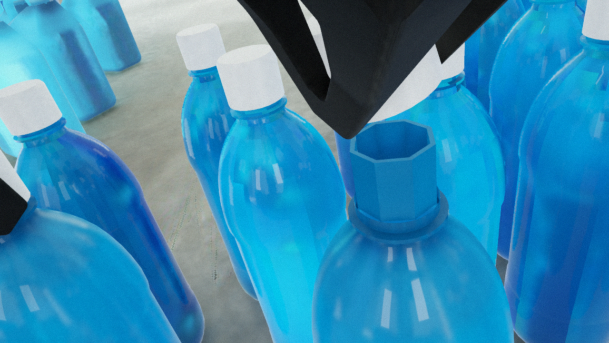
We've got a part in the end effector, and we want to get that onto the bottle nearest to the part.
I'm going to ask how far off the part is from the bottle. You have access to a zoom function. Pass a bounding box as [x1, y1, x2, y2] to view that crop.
[310, 0, 470, 160]
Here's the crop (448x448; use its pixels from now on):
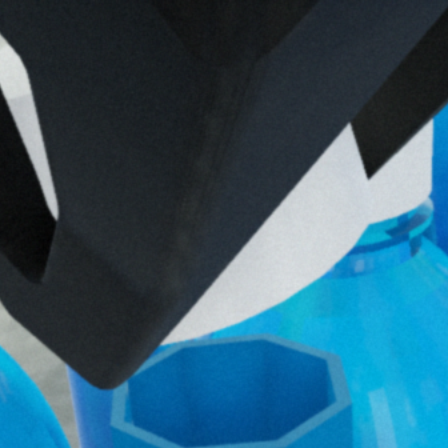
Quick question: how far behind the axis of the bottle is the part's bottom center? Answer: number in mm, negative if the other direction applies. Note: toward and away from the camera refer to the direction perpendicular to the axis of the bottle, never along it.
-0.1
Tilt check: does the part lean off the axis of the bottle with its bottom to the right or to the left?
Right
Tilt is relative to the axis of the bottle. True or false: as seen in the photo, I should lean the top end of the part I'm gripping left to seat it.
False
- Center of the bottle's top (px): [226, 390]
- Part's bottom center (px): [210, 253]
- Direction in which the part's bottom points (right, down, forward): [0.44, 0.75, 0.49]
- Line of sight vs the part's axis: 66°
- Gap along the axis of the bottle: 15.3 mm
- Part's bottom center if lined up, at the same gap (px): [214, 252]
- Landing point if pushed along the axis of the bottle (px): [222, 391]
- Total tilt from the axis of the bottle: 15°
